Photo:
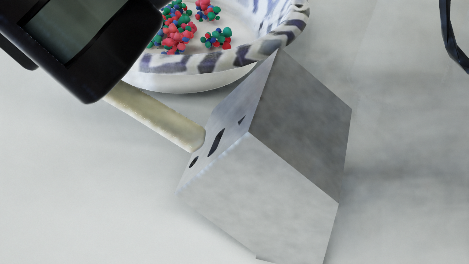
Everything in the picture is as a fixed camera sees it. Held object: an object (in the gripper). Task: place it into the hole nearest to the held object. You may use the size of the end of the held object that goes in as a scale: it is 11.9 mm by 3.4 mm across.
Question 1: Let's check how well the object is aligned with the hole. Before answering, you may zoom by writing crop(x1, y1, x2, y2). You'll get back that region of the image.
crop(120, 60, 270, 210)
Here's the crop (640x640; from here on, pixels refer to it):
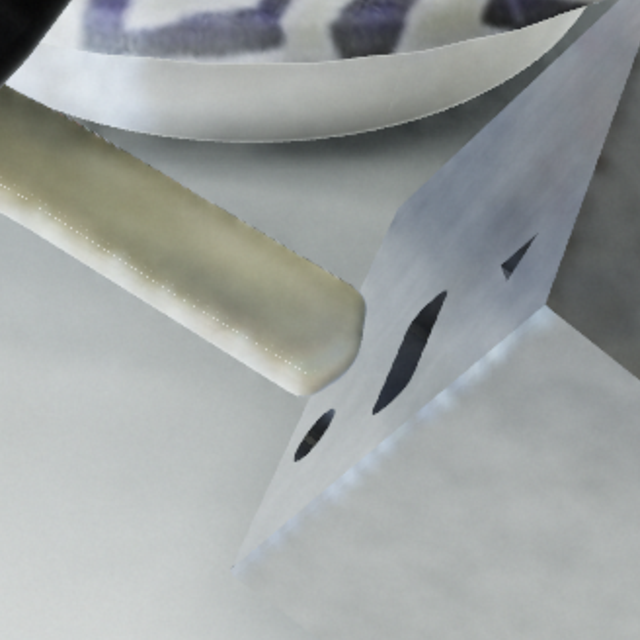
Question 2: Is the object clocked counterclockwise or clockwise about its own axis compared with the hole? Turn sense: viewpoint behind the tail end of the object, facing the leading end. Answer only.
clockwise
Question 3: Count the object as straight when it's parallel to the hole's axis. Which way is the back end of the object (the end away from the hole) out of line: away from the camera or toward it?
Away from the camera
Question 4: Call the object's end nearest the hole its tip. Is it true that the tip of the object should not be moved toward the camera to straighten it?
Yes
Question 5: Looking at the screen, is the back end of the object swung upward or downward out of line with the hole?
downward
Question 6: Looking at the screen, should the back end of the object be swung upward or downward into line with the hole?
upward
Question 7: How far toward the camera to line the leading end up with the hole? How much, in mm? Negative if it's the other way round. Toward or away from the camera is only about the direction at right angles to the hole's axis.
0.9
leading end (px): (356, 357)
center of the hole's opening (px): (410, 351)
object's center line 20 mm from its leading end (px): (156, 236)
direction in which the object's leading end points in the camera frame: [0.85, 0.52, 0.13]
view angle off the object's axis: 85 deg
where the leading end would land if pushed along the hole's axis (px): (385, 379)
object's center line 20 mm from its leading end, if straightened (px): (172, 216)
